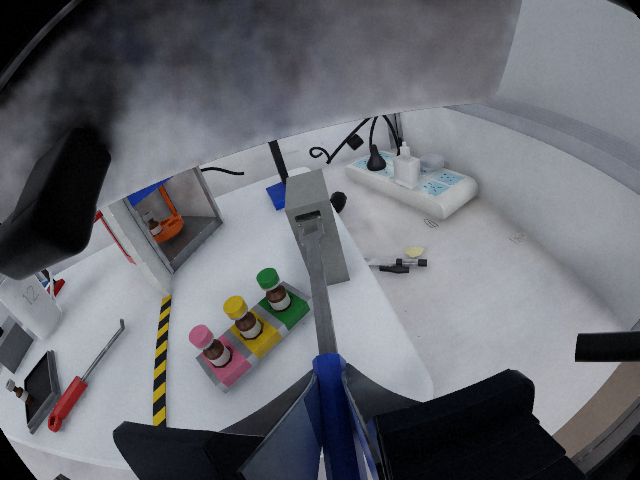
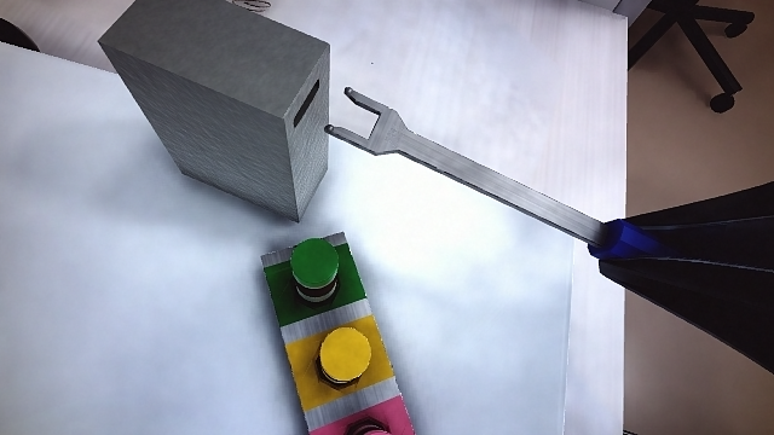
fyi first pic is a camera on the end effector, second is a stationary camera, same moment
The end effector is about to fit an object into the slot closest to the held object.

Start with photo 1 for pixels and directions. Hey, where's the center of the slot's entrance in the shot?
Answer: x=307, y=216
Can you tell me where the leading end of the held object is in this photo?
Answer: x=309, y=220
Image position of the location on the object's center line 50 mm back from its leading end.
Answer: x=317, y=277
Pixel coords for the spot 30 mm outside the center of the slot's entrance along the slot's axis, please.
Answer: x=310, y=241
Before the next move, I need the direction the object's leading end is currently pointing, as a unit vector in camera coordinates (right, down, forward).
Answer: [-0.11, -0.65, 0.75]
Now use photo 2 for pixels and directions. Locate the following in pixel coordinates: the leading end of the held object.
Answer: x=334, y=108
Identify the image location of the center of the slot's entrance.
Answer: x=306, y=103
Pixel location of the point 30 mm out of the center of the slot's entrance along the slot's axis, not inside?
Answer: x=392, y=139
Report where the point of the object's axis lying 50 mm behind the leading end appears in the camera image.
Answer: x=475, y=175
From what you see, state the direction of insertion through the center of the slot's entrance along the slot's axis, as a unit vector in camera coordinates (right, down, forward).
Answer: [-0.92, -0.39, 0.03]
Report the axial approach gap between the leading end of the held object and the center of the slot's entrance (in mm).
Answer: 9.3 mm
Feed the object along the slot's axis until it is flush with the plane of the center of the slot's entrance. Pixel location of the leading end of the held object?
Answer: x=308, y=97
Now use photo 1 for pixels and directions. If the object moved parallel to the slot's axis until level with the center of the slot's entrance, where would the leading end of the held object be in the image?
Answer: x=308, y=213
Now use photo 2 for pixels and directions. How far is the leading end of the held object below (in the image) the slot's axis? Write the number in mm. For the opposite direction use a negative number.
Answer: -2.1
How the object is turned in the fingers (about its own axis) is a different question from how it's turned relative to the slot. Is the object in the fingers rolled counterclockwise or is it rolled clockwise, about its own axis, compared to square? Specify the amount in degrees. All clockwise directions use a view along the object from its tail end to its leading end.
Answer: Counterclockwise, 11 deg
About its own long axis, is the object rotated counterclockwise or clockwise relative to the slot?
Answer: Counterclockwise
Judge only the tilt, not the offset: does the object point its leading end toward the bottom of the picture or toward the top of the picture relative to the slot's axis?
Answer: Up
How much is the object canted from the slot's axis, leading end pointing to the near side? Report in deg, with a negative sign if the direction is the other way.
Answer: 5
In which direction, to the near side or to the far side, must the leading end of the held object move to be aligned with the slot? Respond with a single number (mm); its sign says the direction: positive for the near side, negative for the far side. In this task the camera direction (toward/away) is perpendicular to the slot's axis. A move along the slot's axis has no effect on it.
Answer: -1.1
